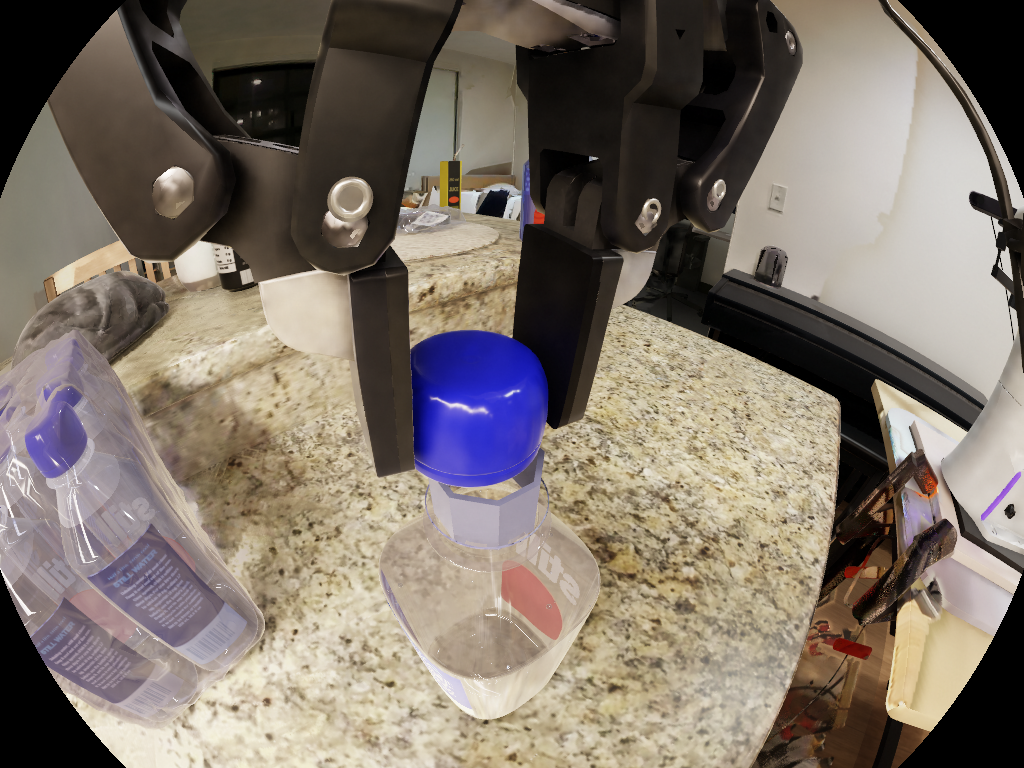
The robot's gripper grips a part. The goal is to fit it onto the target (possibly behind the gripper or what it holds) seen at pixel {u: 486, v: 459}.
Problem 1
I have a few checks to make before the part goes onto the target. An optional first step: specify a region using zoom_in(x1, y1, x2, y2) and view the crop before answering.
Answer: zoom_in(400, 320, 630, 550)
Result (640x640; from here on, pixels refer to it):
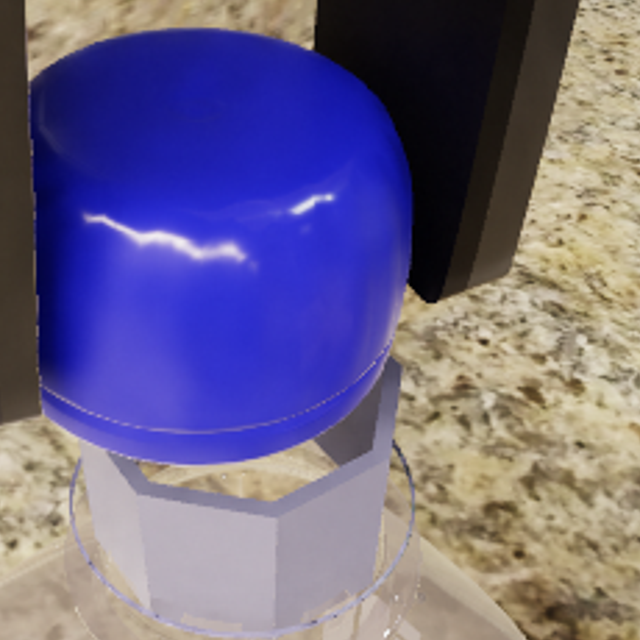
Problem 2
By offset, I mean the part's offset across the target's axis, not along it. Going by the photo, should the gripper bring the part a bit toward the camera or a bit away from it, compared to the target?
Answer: A bit toward the camera, 3.8 mm.
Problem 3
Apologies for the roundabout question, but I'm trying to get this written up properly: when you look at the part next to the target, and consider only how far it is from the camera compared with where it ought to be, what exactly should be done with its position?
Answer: Move it closer to the camera
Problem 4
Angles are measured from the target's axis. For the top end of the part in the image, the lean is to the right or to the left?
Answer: right
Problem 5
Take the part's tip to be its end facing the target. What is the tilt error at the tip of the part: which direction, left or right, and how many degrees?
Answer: Left, 2°
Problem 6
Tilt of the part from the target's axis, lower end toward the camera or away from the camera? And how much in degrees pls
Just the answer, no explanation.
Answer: away, 2°
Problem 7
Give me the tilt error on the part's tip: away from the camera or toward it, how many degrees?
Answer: Away from the camera, 2°
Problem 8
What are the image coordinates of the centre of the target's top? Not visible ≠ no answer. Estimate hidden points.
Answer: [242, 387]
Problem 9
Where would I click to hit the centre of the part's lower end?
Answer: [195, 326]
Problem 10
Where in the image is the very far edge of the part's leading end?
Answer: [196, 211]
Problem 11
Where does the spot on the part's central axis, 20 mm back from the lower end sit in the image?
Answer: [197, 110]
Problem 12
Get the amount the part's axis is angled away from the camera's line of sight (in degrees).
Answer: 47°
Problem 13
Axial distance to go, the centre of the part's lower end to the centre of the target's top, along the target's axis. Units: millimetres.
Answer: 3.3 mm
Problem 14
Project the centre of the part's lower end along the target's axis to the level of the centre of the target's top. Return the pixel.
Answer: [196, 356]
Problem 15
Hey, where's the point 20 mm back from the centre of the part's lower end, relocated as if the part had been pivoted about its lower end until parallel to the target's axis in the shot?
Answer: [189, 106]
